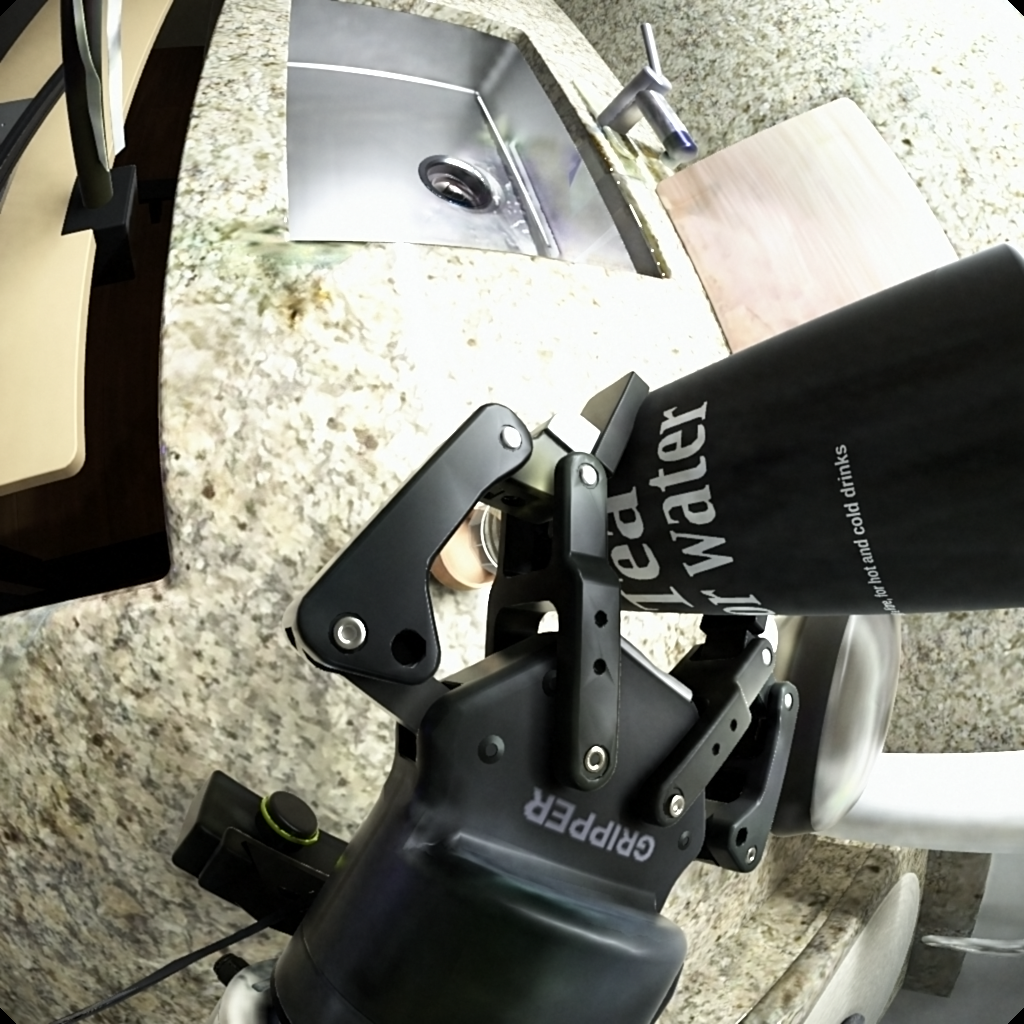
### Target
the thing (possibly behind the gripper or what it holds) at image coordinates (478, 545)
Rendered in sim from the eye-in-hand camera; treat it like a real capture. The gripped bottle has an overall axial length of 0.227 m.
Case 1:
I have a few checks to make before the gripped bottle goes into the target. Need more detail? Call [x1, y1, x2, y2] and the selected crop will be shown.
[430, 370, 810, 750]
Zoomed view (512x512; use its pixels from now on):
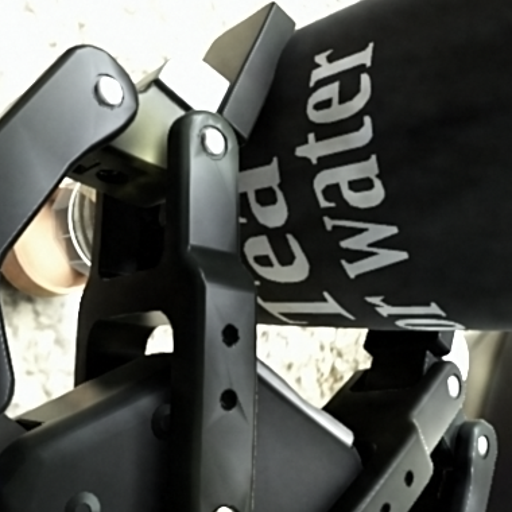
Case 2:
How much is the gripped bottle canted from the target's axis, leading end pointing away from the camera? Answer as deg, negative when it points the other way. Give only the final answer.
+3
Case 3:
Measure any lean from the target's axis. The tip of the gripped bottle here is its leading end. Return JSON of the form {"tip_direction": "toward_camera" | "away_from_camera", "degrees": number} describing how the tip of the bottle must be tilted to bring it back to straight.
{"tip_direction": "toward_camera", "degrees": 3}
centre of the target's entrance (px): [65, 237]
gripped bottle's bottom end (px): [100, 223]
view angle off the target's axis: 27°
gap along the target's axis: 29.6 mm
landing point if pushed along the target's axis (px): [66, 236]
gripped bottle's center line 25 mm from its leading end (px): [134, 216]
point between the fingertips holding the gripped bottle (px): [362, 119]
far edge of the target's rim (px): [107, 221]
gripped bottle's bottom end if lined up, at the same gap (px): [99, 224]
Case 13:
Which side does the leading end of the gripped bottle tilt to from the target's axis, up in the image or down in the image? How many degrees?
4° up
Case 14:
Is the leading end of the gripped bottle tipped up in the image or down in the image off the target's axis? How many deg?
4° up
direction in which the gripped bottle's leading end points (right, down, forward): [-0.47, 0.13, 0.87]
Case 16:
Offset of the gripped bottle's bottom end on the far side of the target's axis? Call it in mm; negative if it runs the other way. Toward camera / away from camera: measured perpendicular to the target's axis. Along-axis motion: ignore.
+0.7
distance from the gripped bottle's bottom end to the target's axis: 0.7 mm
